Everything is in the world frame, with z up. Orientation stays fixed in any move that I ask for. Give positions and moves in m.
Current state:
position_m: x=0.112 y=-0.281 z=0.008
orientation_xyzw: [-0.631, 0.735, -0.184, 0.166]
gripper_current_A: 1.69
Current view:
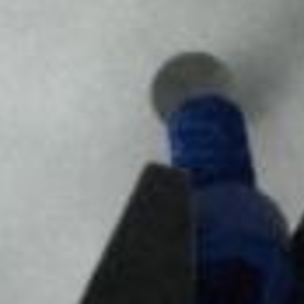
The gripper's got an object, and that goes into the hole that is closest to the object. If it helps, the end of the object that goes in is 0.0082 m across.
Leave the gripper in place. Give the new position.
x=0.112 y=-0.281 z=0.008
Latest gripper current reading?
1.69 A
